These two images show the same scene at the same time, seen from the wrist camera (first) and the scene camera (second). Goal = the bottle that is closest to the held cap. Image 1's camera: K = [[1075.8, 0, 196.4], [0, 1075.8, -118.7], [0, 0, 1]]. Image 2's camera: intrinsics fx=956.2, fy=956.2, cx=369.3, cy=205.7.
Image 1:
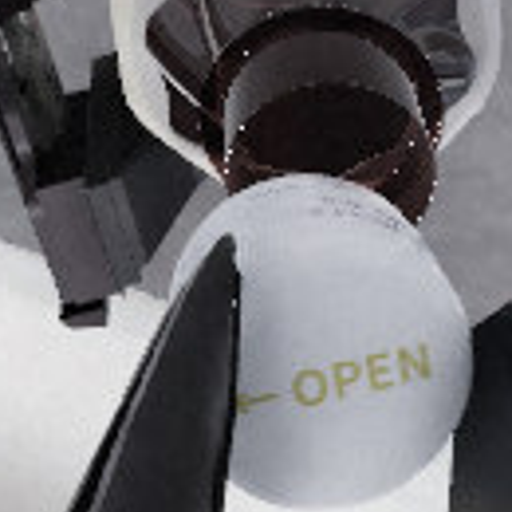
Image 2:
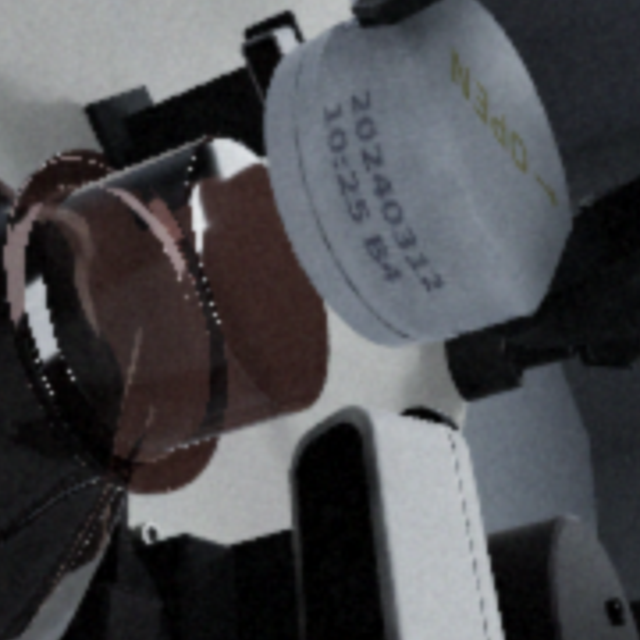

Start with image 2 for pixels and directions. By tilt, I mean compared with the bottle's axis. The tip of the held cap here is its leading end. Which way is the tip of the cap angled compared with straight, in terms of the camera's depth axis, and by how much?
Away from the camera, 12.4°
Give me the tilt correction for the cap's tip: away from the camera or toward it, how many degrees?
Toward the camera, 12.4°
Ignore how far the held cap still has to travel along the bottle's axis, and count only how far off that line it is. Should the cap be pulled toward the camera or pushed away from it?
pulled
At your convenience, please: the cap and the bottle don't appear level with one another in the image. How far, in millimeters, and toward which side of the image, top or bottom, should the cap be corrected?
Toward the bottom, 3.6 mm
